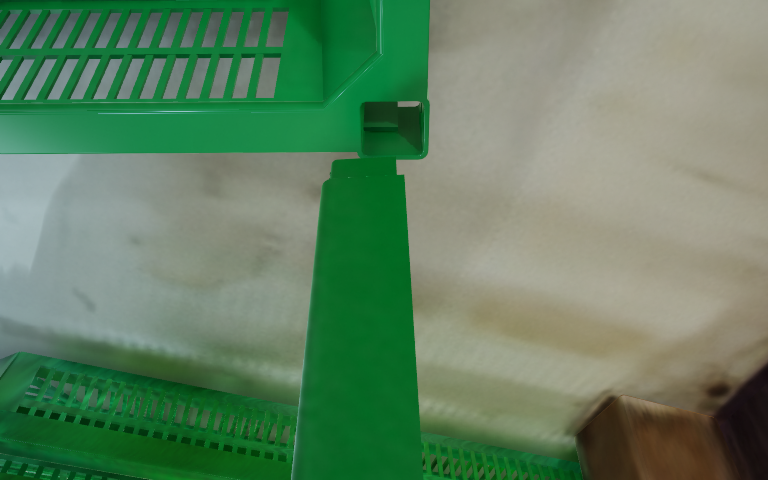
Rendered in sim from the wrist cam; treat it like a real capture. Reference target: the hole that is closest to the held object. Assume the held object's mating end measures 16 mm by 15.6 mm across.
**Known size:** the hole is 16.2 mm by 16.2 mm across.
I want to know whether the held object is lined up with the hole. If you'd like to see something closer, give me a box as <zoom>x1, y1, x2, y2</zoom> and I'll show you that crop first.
<zoom>140, 40, 500, 400</zoom>
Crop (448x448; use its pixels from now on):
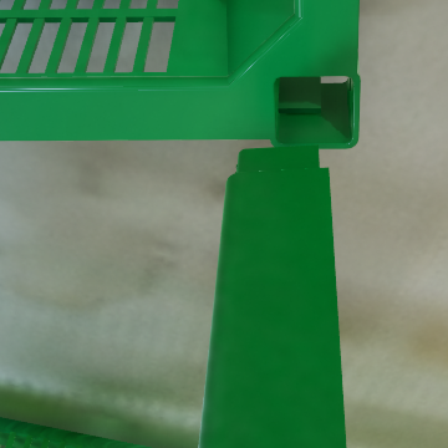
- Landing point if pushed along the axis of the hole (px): [283, 134]

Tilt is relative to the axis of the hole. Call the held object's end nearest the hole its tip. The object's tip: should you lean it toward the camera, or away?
toward

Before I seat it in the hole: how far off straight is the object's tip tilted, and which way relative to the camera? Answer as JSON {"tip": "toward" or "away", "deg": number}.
{"tip": "away", "deg": 3}
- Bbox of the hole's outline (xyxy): [273, 76, 353, 144]

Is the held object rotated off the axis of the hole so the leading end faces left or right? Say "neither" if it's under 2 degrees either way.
neither

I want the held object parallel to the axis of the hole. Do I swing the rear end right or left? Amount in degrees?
1 degree left

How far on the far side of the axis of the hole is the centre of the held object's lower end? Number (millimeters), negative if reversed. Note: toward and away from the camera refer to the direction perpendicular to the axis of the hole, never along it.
5.7

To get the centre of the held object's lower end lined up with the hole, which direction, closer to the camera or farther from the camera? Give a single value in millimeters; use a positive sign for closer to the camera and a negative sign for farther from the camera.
5.7
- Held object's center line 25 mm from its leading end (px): [279, 258]
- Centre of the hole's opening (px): [314, 111]

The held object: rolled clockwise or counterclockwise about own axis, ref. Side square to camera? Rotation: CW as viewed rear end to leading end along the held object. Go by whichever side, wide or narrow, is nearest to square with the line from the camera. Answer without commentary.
Counterclockwise
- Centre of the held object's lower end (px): [280, 180]
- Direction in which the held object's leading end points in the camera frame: [-0.01, -0.61, 0.80]
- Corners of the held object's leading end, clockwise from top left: [237, 148], [318, 144], [322, 210], [245, 214]

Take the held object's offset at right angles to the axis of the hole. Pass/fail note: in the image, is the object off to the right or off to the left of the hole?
Off to the left

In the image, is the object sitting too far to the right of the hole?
No
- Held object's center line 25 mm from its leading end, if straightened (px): [276, 263]

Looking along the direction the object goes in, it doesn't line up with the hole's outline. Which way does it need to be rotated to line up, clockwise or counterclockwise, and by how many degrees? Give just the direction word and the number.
clockwise 3
